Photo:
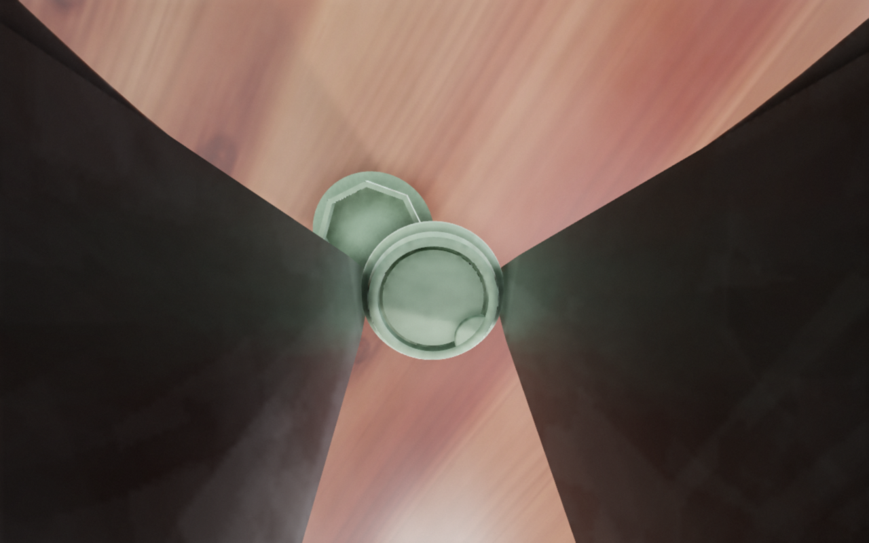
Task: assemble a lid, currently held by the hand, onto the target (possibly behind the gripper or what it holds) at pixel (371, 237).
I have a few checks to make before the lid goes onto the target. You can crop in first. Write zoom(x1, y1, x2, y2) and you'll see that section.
zoom(260, 140, 600, 480)
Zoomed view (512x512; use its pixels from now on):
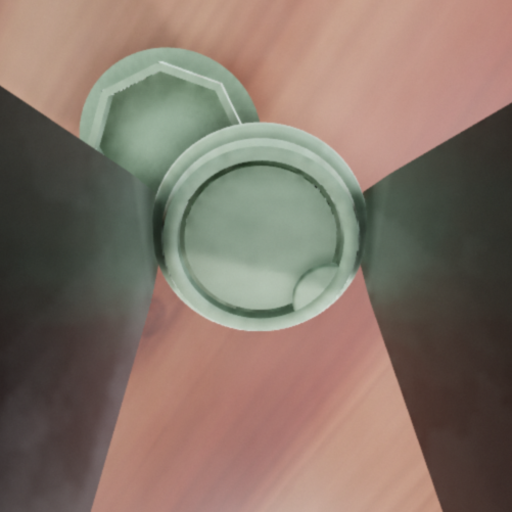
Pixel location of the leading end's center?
(259, 228)
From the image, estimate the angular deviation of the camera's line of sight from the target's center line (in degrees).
14°
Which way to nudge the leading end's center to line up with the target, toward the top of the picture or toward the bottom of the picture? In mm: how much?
up, 11 mm
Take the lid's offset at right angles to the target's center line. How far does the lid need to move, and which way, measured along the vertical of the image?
11 mm toward the top
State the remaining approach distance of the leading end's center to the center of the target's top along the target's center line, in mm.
Unclear from nearly end-on: probably 8 to 19 mm. A look from the side would settle it.
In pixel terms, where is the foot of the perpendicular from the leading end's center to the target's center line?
(153, 162)
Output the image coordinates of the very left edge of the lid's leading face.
(152, 229)
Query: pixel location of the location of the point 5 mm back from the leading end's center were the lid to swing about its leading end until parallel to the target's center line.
(260, 239)
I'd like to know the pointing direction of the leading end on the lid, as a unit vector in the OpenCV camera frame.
[-0.03, -0.26, 0.97]
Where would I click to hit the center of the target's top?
(167, 146)
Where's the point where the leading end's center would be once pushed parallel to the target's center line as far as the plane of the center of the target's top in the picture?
(259, 204)
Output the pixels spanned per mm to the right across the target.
5.3
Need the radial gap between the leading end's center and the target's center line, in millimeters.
21 mm
